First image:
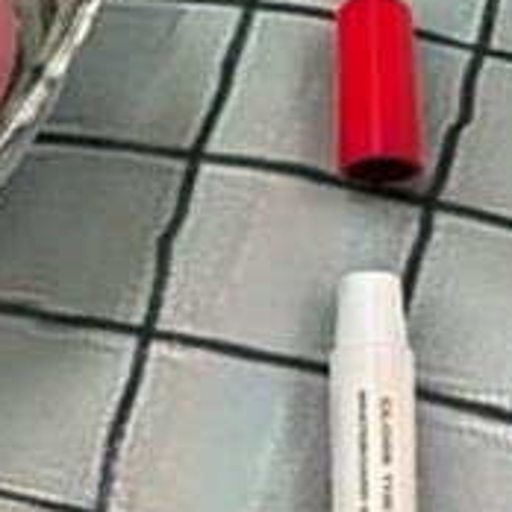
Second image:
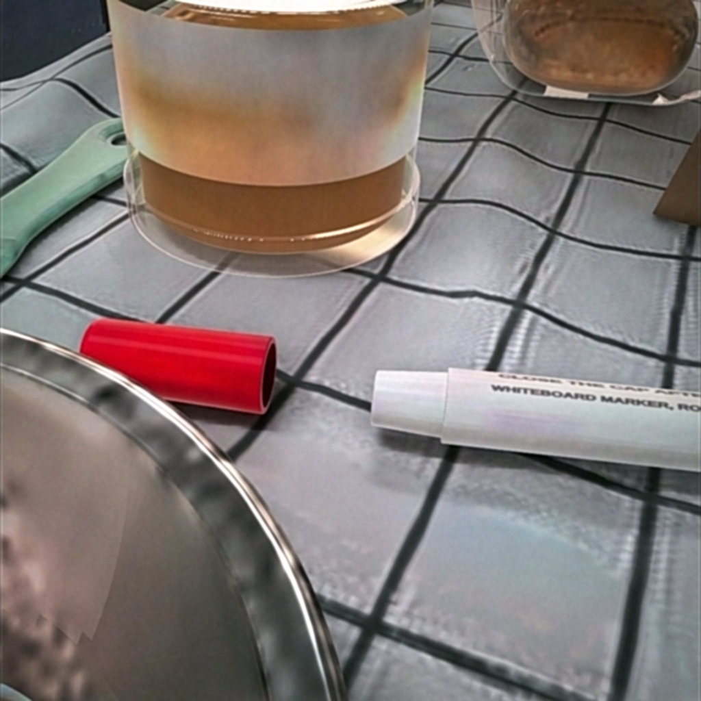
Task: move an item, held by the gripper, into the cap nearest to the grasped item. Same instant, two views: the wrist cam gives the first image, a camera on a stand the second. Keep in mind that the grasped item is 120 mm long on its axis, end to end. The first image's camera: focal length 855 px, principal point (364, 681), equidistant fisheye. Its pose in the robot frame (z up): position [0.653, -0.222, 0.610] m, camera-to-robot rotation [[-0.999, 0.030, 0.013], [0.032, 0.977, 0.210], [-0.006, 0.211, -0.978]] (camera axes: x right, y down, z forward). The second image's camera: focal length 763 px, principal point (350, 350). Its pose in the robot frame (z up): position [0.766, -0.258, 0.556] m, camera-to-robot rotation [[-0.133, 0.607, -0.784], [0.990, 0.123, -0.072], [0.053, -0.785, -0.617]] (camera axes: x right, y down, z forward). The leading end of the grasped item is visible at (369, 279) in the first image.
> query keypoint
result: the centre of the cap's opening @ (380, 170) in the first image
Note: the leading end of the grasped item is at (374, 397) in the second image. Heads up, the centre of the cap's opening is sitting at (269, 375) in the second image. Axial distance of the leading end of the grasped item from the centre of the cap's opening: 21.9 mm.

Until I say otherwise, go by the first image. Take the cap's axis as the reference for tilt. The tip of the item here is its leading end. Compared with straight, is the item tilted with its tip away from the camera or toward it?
It's tilted with its tip away from the camera.
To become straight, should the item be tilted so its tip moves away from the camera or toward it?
It should be tilted so its tip moves toward the camera.
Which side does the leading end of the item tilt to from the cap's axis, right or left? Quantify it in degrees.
right, 1°
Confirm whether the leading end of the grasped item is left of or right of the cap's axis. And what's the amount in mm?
left, 2.7 mm
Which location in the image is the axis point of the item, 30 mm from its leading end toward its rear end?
(373, 438)
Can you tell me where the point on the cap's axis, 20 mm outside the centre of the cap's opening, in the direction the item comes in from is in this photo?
(384, 269)
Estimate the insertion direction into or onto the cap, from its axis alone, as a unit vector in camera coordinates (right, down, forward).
[-0.03, -0.98, -0.21]
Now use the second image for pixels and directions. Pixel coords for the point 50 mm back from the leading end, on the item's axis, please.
(632, 424)
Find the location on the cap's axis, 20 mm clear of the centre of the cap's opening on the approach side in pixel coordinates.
(366, 387)
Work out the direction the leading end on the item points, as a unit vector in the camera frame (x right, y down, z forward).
[-0.99, -0.10, 0.11]
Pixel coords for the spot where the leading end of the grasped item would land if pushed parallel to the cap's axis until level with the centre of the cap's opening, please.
(266, 383)
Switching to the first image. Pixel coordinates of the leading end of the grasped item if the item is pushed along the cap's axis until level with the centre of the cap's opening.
(365, 171)
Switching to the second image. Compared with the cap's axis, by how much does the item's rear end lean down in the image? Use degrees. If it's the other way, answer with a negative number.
-1
